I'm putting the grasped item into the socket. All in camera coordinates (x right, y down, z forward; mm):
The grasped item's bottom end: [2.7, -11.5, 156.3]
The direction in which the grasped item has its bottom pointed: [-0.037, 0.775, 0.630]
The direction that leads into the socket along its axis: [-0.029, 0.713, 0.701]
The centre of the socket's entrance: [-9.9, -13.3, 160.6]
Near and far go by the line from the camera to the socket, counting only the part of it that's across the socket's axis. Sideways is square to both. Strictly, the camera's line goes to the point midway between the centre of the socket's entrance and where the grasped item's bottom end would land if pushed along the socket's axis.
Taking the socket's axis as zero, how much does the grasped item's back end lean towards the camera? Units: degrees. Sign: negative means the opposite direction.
-5.4
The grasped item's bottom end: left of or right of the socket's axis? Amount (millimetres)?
12.5 mm right
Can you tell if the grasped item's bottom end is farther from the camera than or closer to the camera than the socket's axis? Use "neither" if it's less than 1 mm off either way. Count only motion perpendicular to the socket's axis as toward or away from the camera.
closer
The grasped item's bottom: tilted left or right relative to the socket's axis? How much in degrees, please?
0.5° left
